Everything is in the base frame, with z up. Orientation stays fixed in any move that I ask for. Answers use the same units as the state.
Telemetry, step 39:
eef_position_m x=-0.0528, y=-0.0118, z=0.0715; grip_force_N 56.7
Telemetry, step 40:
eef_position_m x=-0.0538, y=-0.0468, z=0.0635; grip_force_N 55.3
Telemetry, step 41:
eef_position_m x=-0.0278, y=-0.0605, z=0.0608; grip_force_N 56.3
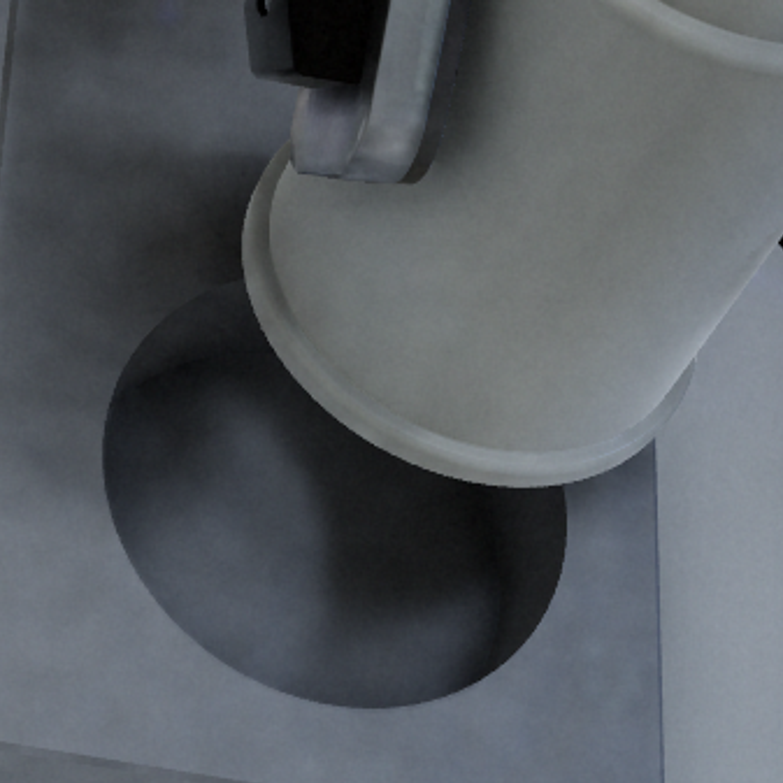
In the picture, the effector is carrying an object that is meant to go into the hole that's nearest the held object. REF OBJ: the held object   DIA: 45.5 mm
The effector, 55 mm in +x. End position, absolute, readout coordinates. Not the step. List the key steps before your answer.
Now at x=-0.0278, y=-0.0605, z=0.0608
Move by x=0.0550, y=0.0000, z=0.0000
x: -0.0278 + 0.0550 = 0.0272
y: -0.0605 + 0.0000 = -0.0605
z: 0.0608 + 0.0000 = 0.0608
Answer: x=0.0272, y=-0.0605, z=0.0608

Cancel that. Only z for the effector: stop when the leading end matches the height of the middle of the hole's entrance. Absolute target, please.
x=-0.0278, y=-0.0605, z=0.0472

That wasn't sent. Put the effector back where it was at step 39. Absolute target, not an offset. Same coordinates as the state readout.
x=-0.0528, y=-0.0118, z=0.0715
